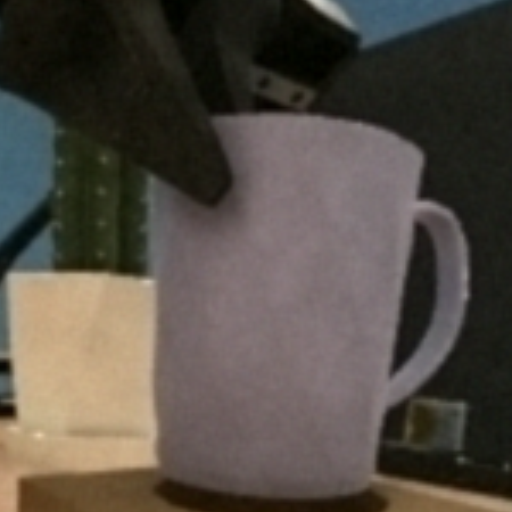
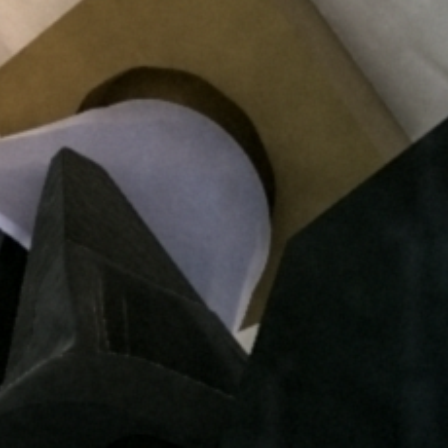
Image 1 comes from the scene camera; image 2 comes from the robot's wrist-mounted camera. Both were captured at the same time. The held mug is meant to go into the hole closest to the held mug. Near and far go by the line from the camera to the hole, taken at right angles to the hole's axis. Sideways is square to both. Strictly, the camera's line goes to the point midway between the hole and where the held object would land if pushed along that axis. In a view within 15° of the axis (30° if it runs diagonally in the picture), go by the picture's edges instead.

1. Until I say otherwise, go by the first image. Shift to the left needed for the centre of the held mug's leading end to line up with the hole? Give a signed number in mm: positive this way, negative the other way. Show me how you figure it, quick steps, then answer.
Leading end at [262, 471], hole at [270, 492]
Gap along the axis ≈ 5.2 mm
Pushed straight in, it lands at [261, 487]
Its miss has a component of 9.3 px to the left
Scale that way ≈ 3.13 px/mm
Offset = 9.3 / 3.13 = 3.0 mm
Answer: -3.0
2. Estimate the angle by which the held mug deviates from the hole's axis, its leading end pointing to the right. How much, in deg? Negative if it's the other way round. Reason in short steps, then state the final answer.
Leading end at [262, 471]
50 mm back along its center line: [273, 318]
If it were straight, that would be at [269, 318]
The difference has a component of 3.3 px to the right
At about 3.1 px/mm, that's 3.3 / 3.1 = 1.1 mm
Its back end leans asin(1.1 / 50) = 1° that way, so its leading end points to the left
Answer: -1
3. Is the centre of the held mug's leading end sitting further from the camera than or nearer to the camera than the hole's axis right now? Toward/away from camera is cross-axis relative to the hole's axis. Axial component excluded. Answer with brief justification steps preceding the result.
The first image: leading end at [262, 471], hole at [270, 492]
The second image: leading end at [162, 206], hole at [161, 177]
Let g be the gap along the axis, d the offset away from the first image's camera, and s the offset to the right in the first image
s ≈ -3.0 mm
In the first image it looks 6.6 mm out along the axis: 0.98 g + 0.21 d = 6.6
In the second image it looks 6.9 mm across the axis (down is positive): 0.67 d - 0.75 s = 6.9
Solving: g = 5.2 mm, d = 6.9 mm
Answer: further
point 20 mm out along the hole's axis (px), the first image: [273, 429]
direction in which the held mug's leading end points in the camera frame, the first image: [-0.07, 1.00, 0.03]
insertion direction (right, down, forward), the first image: [-0.05, 1.00, 0.02]
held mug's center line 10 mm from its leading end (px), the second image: [149, 218]
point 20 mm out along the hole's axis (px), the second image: [134, 200]
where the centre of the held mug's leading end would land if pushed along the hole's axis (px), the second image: [169, 200]
